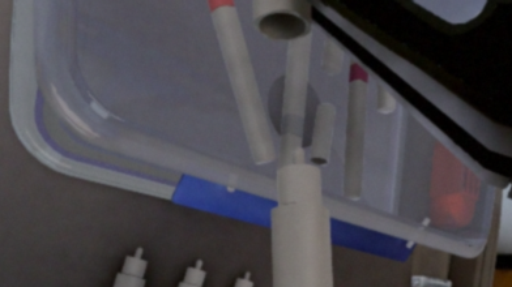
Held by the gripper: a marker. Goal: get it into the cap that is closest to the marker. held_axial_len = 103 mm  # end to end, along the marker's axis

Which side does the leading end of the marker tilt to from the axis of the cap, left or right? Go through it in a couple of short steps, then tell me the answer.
Leading end at [297, 147]
20 mm back along its center line: [300, 228]
If it were straight, that would be at [298, 231]
The difference has a component of 2.2 px right
At about 4.21 px/mm, that's 2.2 / 4.21 = 0.5 mm
Its back end leans asin(0.5 / 20) = 1° that way, so its leading end points left
Answer: Left
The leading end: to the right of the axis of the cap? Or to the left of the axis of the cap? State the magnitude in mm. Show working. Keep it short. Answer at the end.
Leading end at [297, 147], cap at [282, 26]
Gap along the axis ≈ 28.3 mm
Pushed straight in, it lands at [296, 25]
Its miss has a component of 14.3 px right
Scale that way ≈ 4.24 px/mm
Offset = 14.3 / 4.24 = 3.4 mm
Answer: Right, 3.4 mm
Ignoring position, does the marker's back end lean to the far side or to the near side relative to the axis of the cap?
Near side
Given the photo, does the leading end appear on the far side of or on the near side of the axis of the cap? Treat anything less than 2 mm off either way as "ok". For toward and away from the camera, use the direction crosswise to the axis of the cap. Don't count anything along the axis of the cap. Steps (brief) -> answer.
Leading end at [297, 147], cap at [282, 26]
Gap along the axis ≈ 28.3 mm
Pushed straight in, it lands at [296, 25]
Its miss has a component of 1.2 px to the near side
Scale that way ≈ 2.38 px/mm
Offset = 1.2 / 2.38 = 0.5 mm
Answer: ok
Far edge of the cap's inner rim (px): [283, 39]
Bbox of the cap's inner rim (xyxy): [259, 12, 305, 39]
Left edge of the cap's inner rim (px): [258, 26]
